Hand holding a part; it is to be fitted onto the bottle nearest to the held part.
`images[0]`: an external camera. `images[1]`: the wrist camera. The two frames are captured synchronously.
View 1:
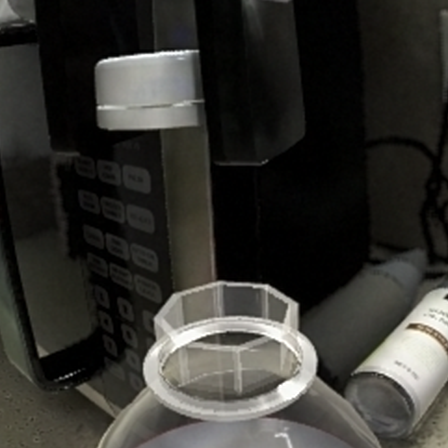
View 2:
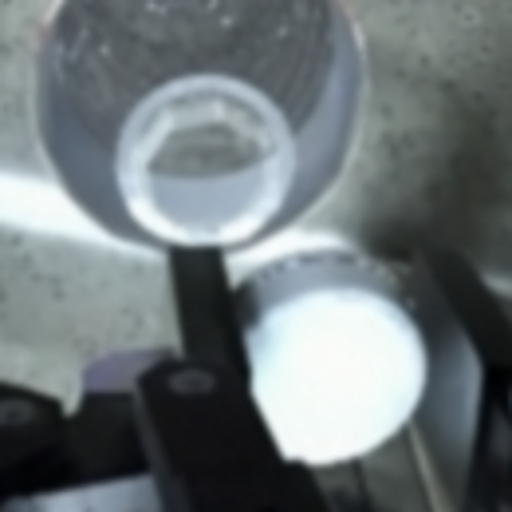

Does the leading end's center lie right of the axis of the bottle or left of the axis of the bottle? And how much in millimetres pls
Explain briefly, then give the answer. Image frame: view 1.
Leading end at [179, 120], bottle at [226, 311]
Gap along the axis ≈ 28.5 mm
Pushed straight on, it lands at [190, 268]
Its miss has a component of 32.6 px left
Scale that way ≈ 5.76 px/mm
Offset = 32.6 / 5.76 = 5.7 mm
Answer: left, 5.7 mm

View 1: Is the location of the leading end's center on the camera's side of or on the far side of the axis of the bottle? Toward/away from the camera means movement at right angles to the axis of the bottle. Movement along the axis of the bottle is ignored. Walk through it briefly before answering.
View 1: leading end at [179, 120], bottle at [226, 311]
View 2: leading end at [313, 337], bottle at [207, 183]
Let g be the gap along the axis, d the offset away from view 1's camera, and s the offset to the right in view 1
s ≈ -5.7 mm
In view 1 it looks 33.1 mm out along the axis: 0.86 g + 0.51 d + 0.02 s = 33.1
In view 2 it looks 22.6 mm out along the axis: 0.36 g + 0.85 d + 0.38 s = 22.6
Solving: g = 28.5 mm, d = 17.1 mm
Answer: far side

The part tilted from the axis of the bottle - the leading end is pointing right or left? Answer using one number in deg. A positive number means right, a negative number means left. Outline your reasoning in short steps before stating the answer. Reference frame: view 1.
Leading end at [179, 120]
10 mm back along its center line: [174, 63]
If it were straight, that would be at [175, 63]
The difference has a component of 1.4 px left
At about 5.75 px/mm, that's 1.4 / 5.75 = 0.2 mm
Its tail end leans asin(0.2 / 10) = 1° that way, so its leading end points right
Answer: 1

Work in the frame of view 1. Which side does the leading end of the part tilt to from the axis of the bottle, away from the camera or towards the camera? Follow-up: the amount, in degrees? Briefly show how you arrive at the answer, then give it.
If it were straight, the part would be seen about 81° from end-on
It's seen about 85° from end-on
Its tail end leans 85 - 81 = 4° away from the camera, so its leading end points towards the camera
Answer: towards, 4°
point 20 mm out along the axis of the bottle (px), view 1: [219, 192]
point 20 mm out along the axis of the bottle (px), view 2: [213, 234]
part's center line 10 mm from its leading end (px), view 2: [325, 376]
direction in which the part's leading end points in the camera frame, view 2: [-0.03, -0.44, 0.90]
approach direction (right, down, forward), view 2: [0.03, -0.40, 0.92]
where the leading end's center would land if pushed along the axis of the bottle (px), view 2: [292, 253]
